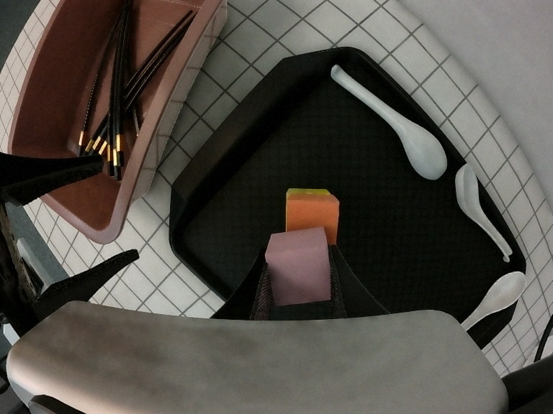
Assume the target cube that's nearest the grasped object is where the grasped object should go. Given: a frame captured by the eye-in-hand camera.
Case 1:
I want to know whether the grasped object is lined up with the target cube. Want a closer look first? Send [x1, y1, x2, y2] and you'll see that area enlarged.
[220, 180, 370, 330]
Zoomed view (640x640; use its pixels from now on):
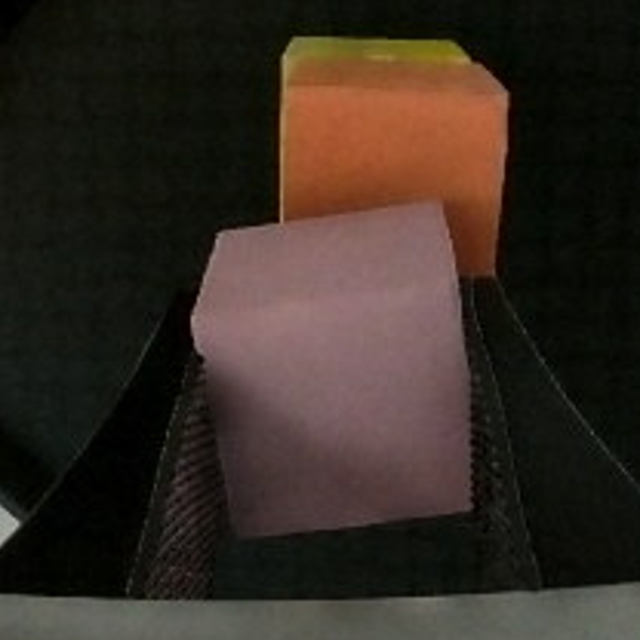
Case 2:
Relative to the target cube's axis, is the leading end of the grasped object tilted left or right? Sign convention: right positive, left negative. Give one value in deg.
-1
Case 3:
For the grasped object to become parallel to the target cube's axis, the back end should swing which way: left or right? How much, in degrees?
left, 1 degree
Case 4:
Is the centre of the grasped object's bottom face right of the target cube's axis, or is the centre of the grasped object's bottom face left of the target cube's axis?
left
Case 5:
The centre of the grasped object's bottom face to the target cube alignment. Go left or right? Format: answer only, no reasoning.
right
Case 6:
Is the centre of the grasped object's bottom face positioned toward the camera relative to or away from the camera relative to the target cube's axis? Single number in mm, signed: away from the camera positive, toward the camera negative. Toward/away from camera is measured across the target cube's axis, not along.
+17.8
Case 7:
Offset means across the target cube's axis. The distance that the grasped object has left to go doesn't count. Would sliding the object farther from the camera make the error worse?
Yes
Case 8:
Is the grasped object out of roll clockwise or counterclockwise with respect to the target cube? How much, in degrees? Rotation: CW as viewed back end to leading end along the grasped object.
counterclockwise, 11 degrees
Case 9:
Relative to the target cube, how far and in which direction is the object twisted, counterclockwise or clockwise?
It's twisted 11° counterclockwise.
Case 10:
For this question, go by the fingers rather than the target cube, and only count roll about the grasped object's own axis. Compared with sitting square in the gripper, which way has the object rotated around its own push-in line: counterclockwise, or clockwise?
It has rotated counterclockwise, by 6 degrees.
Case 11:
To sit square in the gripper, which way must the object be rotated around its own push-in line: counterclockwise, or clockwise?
It must be rotated clockwise, by 6 degrees.
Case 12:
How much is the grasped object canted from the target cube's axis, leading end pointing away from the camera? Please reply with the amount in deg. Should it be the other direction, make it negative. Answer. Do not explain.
-4
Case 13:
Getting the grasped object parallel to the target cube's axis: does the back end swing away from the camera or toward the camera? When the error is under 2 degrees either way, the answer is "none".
toward
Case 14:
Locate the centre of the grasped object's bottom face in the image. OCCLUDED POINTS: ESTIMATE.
(344, 316)
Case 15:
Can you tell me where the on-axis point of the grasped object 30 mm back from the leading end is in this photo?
(343, 406)
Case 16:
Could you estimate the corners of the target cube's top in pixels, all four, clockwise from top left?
(283, 84), (510, 90), (496, 307), (278, 301)
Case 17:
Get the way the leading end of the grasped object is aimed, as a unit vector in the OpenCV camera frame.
[0.09, -0.23, 0.97]
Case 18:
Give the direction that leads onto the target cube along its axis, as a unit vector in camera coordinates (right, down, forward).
[0.10, -0.17, 0.98]
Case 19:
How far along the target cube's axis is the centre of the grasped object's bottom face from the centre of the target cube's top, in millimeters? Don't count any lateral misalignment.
Hard to tell when looking along the axis: roughly 0 to 8 mm. A side view would settle it.
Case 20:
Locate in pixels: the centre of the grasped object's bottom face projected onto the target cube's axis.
(393, 204)
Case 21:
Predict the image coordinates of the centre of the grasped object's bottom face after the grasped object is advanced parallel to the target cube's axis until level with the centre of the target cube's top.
(344, 308)
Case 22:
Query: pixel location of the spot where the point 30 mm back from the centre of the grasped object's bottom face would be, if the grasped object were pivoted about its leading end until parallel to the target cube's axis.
(340, 392)
